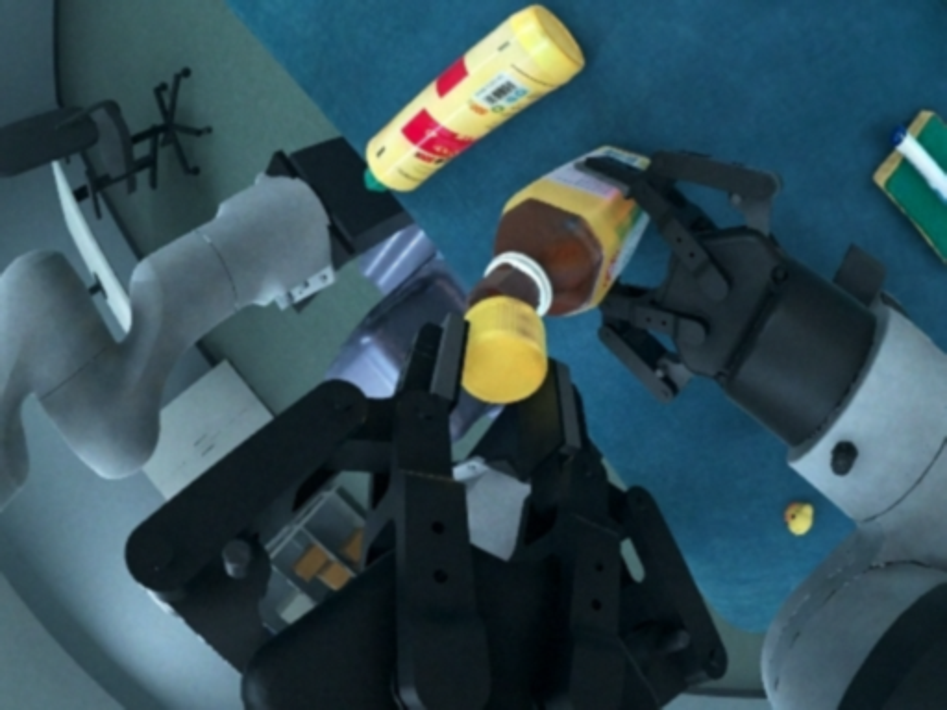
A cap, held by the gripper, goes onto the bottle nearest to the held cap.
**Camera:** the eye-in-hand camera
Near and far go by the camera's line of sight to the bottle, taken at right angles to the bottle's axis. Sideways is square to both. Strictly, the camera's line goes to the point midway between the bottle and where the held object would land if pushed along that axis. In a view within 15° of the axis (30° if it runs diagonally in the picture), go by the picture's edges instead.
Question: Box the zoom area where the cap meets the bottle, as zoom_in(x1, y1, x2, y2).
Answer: zoom_in(420, 210, 620, 410)
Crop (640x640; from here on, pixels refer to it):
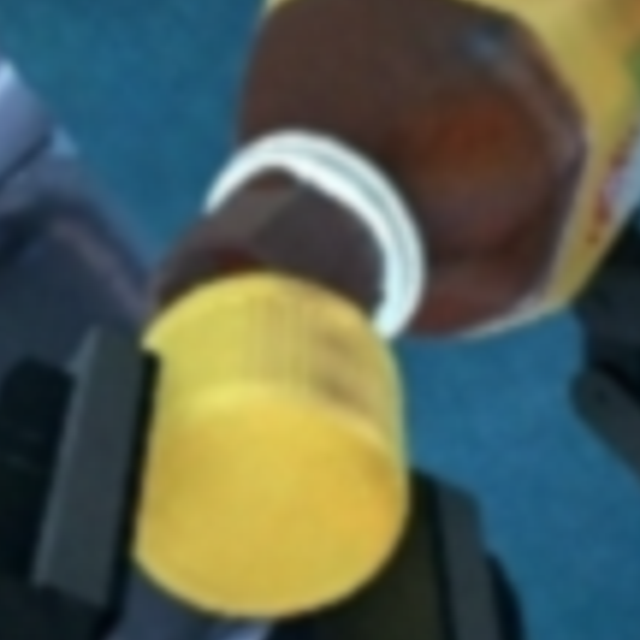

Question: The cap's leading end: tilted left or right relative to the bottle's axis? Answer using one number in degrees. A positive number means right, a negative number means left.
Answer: -21

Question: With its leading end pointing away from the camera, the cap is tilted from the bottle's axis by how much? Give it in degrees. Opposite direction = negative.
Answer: 16

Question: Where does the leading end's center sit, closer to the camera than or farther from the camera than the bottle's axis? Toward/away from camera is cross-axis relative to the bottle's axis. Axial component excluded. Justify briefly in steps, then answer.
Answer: Leading end at (259, 394), bottle at (235, 325)
Gap along the axis ≈ 12.2 mm
Pushed straight on, it lands at (310, 337)
Its miss has a component of 42.8 px closer to the camera
Scale that way ≈ 6.46 px/mm
Offset = 42.8 / 6.46 = 6.6 mm
Answer: closer
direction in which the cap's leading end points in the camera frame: [0.07, -0.63, 0.78]
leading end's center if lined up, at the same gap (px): (181, 380)
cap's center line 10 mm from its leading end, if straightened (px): (213, 446)
